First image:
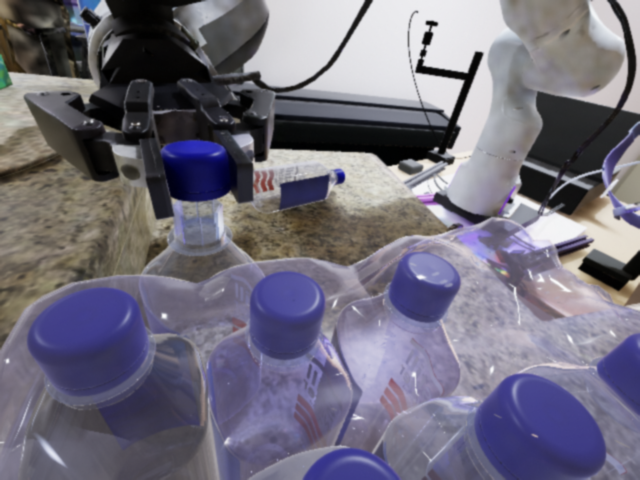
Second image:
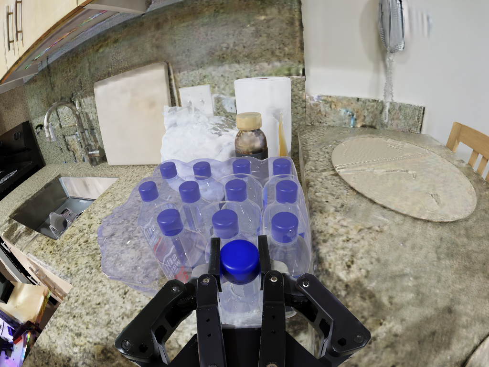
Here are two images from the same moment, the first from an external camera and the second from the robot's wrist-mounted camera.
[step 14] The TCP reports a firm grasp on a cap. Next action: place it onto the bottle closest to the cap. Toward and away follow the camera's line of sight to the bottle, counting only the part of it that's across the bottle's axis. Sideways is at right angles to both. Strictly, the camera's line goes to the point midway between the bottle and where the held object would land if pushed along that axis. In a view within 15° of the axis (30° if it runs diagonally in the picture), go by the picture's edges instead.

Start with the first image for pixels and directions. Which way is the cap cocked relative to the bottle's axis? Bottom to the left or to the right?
Right
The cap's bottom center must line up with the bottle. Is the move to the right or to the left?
Left
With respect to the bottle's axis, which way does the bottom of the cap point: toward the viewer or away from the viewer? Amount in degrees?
5.4 degrees toward
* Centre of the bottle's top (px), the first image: [197, 205]
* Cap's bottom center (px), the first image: [199, 189]
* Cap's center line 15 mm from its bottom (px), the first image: [195, 159]
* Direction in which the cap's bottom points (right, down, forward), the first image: [-0.08, 0.85, 0.52]
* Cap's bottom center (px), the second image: [240, 268]
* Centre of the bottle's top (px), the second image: [243, 274]
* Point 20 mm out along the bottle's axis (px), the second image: [241, 259]
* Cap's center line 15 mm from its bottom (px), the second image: [239, 257]
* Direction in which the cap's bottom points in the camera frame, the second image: [0.06, 0.80, 0.60]
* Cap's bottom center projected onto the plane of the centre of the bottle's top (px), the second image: [241, 274]
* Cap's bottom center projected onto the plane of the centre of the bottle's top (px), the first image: [201, 205]
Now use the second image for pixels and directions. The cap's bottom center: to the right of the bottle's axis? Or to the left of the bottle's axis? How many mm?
1.7 mm left
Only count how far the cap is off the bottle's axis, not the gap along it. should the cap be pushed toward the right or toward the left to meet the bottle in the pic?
toward the right
